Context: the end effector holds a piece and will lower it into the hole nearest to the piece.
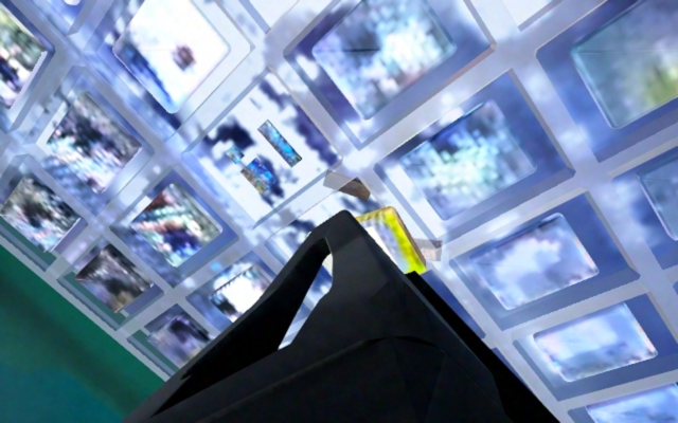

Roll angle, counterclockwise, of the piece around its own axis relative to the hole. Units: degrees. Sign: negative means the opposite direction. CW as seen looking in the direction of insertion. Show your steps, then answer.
Across its leading end, its midline runs from [326, 257] to [411, 233]
Matched to the hole, that would run from [332, 263] to [406, 226]
So it's rolled about 11° clockwise
=> -11

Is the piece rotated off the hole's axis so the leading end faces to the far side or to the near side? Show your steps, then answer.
Leading end at [366, 246]
10 mm back along its center line: [362, 268]
If it were straight, that would be at [362, 263]
The difference has a component of 5.0 px to the far side
At about 2.58 px/mm, that's 5.0 / 2.58 = 1.9 mm
Its back end leans asin(1.9 / 10) = 11° that way, so its leading end points to the near side
=> near side

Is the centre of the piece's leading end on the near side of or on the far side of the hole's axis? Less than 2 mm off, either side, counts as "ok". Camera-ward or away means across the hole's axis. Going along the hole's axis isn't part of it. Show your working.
Leading end at [366, 246], hole at [338, 249]
Gap along the axis ≈ 5.3 mm
Pushed straight in, it lands at [368, 238]
Its miss has a component of 19.4 px to the near side
Scale that way ≈ 2.35 px/mm
Offset = 19.4 / 2.35 = 8.3 mm
=> near side

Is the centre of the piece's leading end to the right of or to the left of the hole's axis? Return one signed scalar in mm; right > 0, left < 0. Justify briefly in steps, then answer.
Leading end at [366, 246], hole at [338, 249]
Gap along the axis ≈ 5.3 mm
Pushed straight in, it lands at [368, 238]
Its miss has a component of 25.3 px right
Scale that way ≈ 2.83 px/mm
Offset = 25.3 / 2.83 = 8.9 mm
=> 8.9
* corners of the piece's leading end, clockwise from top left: [306, 231], [393, 203], [427, 261], [344, 281]
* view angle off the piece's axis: 45°
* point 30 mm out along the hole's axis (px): [318, 305]
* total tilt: 11°
